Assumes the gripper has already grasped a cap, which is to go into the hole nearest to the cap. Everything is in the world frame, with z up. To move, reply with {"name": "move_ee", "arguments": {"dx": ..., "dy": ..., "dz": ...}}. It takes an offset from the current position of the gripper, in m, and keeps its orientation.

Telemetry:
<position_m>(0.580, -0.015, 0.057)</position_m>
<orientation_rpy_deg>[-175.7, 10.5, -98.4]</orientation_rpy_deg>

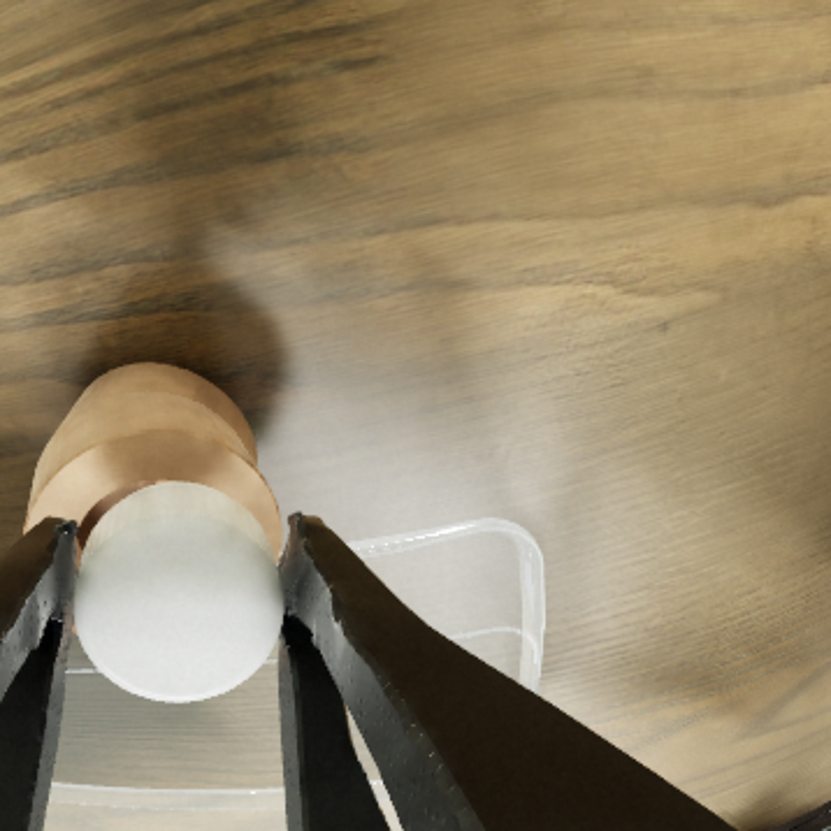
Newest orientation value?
[-175.7, 10.5, -98.4]
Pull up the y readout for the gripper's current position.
-0.015 m
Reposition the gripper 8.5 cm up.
{"name": "move_ee", "arguments": {"dx": 0.000, "dy": 0.000, "dz": 0.085}}
